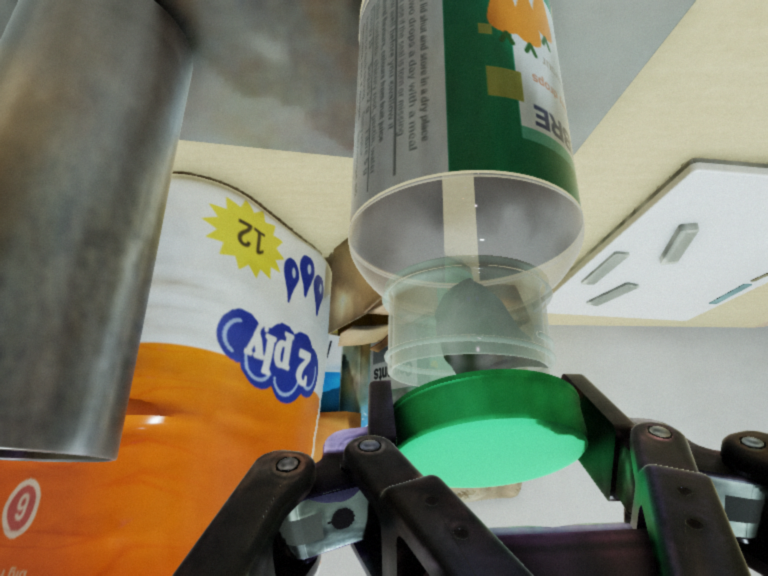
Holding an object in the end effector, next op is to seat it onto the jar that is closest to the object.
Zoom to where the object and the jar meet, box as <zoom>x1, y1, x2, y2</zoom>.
<zoom>320, 190, 660, 530</zoom>
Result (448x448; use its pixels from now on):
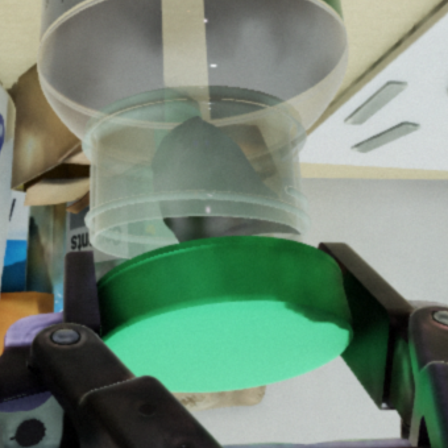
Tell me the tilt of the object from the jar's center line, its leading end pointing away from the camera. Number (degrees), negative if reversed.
+15
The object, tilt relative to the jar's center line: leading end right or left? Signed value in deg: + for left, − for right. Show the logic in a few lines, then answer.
Leading end at (212, 297)
10 mm back along its center line: (219, 338)
If it were straight, that would be at (215, 341)
The difference has a component of 4.5 px right
At about 4.42 px/mm, that's 4.5 / 4.42 = 1.0 mm
Its back end leans asin(1.0 / 10) = 6° that way, so its leading end points left
So: +6
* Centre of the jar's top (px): (195, 242)
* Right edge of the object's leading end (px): (340, 284)
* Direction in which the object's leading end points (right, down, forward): [-0.04, -0.78, 0.62]
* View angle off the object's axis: 67°
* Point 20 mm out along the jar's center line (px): (199, 328)
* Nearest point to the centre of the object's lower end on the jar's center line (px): (198, 295)
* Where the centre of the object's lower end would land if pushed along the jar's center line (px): (209, 245)
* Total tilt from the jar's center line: 16°
